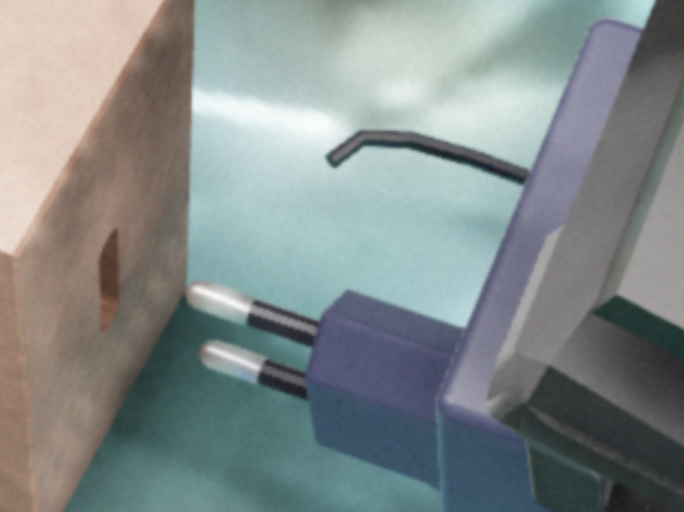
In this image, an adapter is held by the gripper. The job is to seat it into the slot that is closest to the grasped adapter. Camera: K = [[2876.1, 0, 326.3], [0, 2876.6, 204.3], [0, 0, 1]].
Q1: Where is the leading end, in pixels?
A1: (194, 320)

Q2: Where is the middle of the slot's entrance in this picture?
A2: (109, 281)

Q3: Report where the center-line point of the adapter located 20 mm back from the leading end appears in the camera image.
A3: (335, 369)

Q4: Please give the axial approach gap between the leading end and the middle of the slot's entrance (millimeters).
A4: 11.5

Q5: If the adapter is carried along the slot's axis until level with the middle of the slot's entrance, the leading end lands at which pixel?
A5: (115, 286)

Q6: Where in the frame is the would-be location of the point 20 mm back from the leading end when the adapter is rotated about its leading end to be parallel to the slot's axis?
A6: (332, 381)

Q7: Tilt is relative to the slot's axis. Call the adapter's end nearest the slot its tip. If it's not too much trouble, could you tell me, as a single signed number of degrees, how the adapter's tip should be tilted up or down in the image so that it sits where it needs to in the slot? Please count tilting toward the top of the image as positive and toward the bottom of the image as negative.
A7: +4°

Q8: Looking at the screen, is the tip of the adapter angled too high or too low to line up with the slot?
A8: Too low

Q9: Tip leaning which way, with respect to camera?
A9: Away from the camera.

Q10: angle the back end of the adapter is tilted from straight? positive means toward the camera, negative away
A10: +3°

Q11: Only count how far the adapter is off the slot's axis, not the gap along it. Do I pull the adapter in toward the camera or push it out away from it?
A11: Pull it in toward the camera, 4.6 mm.

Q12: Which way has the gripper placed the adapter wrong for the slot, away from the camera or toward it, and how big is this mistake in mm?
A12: Away from the camera, 4.6 mm.

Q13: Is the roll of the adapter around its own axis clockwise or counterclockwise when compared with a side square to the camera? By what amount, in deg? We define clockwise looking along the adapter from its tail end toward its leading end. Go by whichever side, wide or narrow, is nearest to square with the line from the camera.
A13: 21 deg clockwise
